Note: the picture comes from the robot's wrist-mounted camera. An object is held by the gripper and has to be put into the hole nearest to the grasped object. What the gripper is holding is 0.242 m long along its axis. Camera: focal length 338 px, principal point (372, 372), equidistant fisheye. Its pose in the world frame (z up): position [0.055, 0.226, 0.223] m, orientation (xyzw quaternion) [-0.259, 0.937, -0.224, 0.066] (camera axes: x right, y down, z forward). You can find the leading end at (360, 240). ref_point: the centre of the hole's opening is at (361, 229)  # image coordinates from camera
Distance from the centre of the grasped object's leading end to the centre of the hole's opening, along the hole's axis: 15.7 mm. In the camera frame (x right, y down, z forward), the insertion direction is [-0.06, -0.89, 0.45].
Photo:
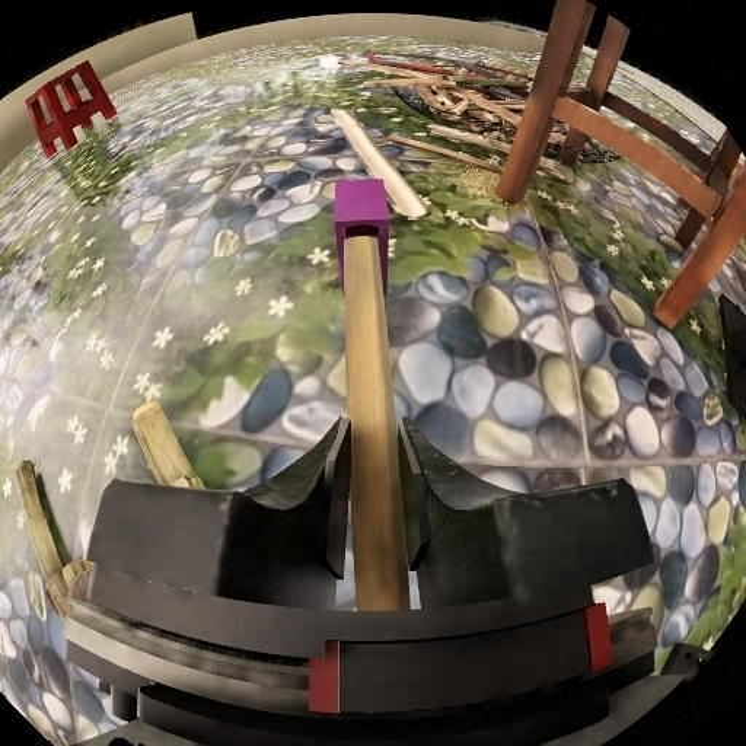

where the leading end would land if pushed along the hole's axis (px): (360, 225)
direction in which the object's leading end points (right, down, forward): [-0.06, -0.89, 0.46]
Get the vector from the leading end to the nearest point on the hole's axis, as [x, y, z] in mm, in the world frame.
[-0.9, -0.6, -3.8]
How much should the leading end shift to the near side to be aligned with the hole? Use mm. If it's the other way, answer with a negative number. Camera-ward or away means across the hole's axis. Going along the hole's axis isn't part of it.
-3.8
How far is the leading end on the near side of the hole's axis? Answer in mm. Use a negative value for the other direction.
+3.8
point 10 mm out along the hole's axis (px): (362, 239)
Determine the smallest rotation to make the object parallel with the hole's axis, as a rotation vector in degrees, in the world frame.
[0, 0, 0]
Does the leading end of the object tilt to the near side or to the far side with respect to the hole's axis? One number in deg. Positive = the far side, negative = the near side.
0
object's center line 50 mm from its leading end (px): (364, 297)
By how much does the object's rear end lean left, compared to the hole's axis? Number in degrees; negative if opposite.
0
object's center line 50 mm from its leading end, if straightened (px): (363, 298)
